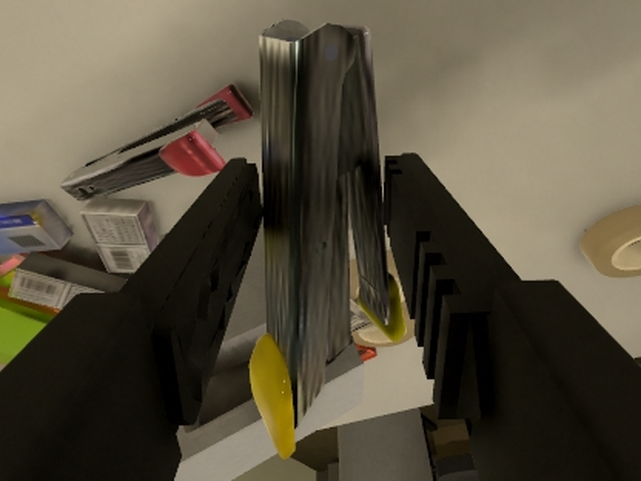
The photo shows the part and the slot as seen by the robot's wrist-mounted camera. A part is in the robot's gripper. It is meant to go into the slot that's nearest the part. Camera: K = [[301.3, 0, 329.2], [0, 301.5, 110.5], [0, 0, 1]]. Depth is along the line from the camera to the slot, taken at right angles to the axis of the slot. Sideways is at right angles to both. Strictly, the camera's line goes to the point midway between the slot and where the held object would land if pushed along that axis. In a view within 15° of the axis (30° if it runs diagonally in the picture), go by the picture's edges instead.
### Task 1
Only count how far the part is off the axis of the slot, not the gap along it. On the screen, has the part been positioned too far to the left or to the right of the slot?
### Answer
It has been positioned too far to the right.
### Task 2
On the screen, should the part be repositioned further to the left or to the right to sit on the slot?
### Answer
It should be repositioned further to the left.
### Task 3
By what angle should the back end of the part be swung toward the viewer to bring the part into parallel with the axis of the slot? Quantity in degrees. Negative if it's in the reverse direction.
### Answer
+8
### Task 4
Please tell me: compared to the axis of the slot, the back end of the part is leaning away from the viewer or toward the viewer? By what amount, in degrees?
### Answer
Away, 8 degrees
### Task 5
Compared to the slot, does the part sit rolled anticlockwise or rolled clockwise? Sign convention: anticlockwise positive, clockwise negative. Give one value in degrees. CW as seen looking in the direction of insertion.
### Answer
+15
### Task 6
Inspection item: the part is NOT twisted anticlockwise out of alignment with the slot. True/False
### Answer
False
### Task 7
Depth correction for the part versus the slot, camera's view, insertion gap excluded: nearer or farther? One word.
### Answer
farther
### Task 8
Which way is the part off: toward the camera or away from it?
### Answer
Toward the camera, 15 mm.
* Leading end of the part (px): [333, 360]
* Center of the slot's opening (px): [256, 359]
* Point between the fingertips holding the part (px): [324, 189]
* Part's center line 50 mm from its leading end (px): [326, 220]
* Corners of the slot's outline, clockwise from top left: [183, 360], [311, 302], [330, 359], [182, 436]
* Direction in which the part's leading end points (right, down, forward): [0.04, 0.93, 0.37]
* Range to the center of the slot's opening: 13.1 cm
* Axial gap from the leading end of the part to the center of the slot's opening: 16 mm
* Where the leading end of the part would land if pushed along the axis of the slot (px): [335, 382]
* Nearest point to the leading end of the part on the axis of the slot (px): [248, 336]
